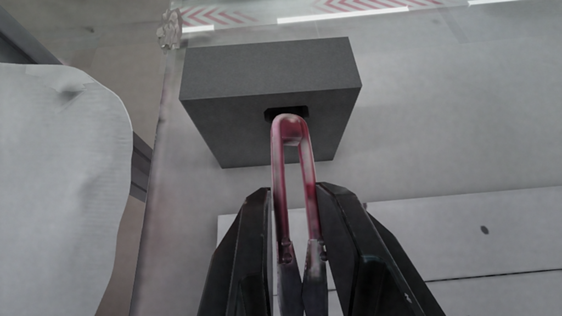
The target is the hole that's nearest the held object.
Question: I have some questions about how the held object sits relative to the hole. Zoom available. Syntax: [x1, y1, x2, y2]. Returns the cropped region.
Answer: [190, 50, 380, 240]
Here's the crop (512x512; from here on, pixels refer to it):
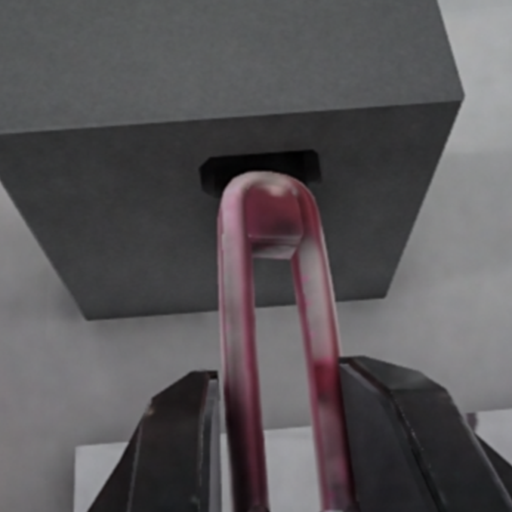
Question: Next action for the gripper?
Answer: Turn the held object 13° counterclockwise, as seen from its rear end. Then push it straight in.
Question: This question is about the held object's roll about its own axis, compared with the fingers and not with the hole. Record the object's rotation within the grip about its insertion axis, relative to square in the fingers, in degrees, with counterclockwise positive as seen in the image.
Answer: -14°
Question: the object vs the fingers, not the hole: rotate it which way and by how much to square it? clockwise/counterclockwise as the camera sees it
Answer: counterclockwise, 14°
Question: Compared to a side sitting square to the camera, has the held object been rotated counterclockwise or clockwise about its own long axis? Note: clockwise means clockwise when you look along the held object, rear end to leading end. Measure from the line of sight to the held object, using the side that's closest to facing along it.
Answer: clockwise
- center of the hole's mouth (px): (261, 174)
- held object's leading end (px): (265, 179)
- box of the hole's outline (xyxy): [198, 149, 324, 198]
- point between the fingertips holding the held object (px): (283, 374)
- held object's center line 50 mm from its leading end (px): (288, 432)
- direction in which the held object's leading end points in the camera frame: [-0.06, -0.89, 0.46]
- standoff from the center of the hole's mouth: 1.2 mm
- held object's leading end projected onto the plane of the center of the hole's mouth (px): (265, 174)
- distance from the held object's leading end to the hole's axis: 0.7 mm
